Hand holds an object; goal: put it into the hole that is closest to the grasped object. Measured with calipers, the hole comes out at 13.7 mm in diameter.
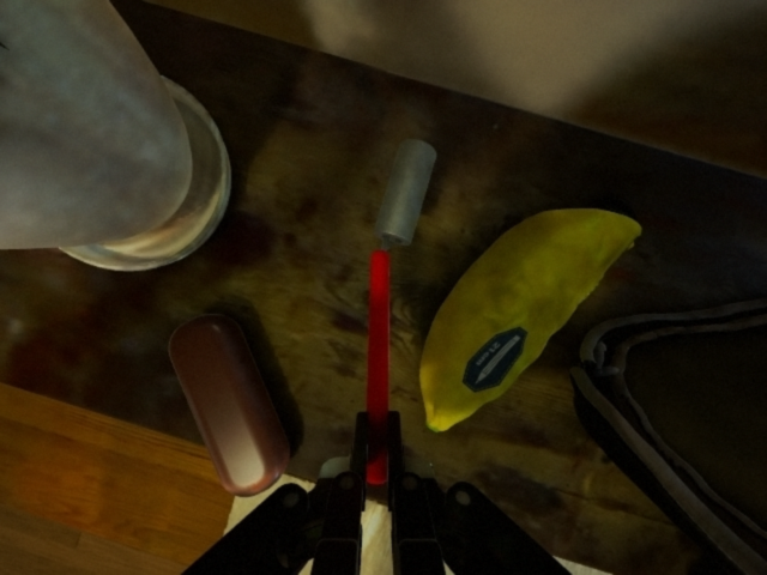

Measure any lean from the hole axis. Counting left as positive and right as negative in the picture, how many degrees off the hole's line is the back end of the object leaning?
-14°
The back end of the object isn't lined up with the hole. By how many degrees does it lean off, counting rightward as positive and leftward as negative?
+14°
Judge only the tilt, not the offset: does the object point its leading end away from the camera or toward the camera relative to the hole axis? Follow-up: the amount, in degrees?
18 degrees away
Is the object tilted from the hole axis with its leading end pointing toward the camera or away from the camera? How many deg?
18 degrees away
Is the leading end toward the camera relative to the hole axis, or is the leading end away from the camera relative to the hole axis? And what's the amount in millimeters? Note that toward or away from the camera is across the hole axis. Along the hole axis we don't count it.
Hard to tell from this view: somewhere between 1 mm toward and 13 mm away. A closer look or another angle would help.
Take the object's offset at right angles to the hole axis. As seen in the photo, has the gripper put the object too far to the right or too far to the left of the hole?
It has put it too far to the left.
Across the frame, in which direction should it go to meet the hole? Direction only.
right
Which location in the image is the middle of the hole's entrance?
[391, 238]
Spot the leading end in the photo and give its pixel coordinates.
[380, 252]
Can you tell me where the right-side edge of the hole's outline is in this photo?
[402, 242]
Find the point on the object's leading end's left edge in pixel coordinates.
[371, 252]
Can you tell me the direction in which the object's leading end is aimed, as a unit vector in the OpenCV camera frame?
[0.01, -0.94, 0.33]
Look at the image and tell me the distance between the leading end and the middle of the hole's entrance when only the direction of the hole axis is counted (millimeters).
10
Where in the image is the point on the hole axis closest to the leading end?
[387, 253]
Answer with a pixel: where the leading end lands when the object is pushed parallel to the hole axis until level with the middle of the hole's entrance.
[384, 238]
